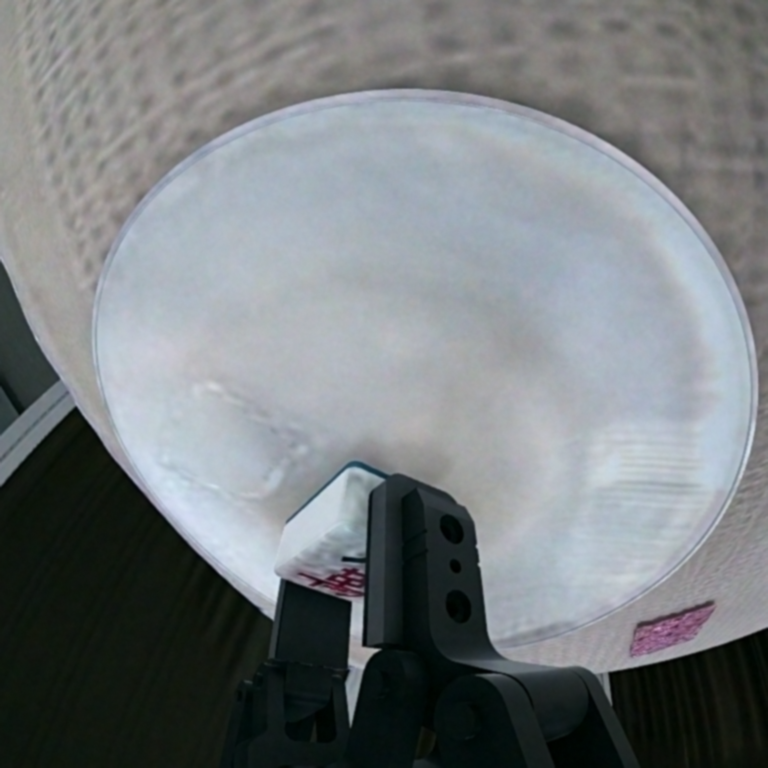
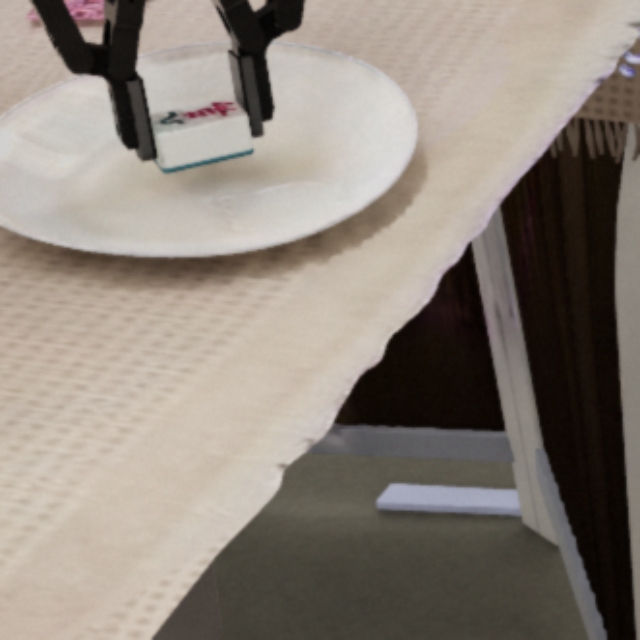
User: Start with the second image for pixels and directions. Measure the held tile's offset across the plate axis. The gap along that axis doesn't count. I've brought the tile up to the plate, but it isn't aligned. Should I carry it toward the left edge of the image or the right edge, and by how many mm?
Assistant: The left edge, 2 mm
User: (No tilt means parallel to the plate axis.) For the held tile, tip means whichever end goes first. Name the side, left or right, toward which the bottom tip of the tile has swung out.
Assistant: right
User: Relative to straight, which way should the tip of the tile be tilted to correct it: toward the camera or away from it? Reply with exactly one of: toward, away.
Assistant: away
